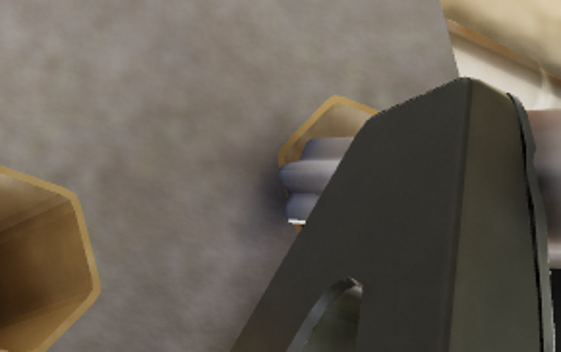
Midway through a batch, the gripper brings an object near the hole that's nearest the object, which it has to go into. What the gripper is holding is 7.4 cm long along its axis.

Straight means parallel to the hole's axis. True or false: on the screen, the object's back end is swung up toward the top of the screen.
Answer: False
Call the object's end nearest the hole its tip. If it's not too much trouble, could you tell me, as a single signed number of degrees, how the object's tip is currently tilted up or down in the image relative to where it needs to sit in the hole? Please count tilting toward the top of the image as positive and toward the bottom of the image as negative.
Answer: +9°
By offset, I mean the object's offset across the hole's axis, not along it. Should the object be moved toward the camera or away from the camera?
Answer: away from the camera
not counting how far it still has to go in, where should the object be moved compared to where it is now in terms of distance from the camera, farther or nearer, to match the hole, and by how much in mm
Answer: farther, 4.8 mm
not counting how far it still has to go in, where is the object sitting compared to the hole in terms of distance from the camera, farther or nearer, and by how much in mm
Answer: nearer, 4.8 mm
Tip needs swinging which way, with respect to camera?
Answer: Toward the camera.
